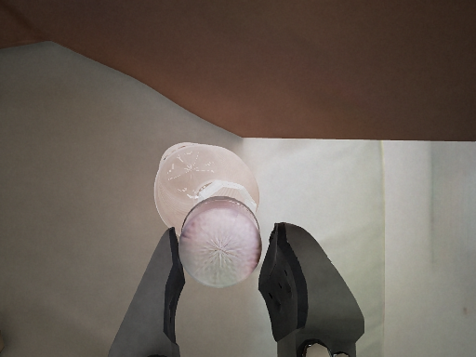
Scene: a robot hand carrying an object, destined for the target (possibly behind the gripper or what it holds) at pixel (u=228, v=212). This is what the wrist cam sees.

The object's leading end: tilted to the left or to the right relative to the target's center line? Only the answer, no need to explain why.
Right
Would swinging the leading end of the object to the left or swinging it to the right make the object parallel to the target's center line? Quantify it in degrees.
9° left
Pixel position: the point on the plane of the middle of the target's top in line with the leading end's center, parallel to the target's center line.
(216, 228)
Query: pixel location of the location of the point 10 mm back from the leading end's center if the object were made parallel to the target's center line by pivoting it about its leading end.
(225, 240)
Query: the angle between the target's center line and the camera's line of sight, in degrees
16
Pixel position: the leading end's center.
(220, 234)
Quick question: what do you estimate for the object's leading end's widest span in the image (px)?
78
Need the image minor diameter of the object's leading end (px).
76
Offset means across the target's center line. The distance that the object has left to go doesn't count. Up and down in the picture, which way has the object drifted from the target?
Down
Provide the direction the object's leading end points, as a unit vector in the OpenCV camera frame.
[-0.07, -0.11, 0.99]
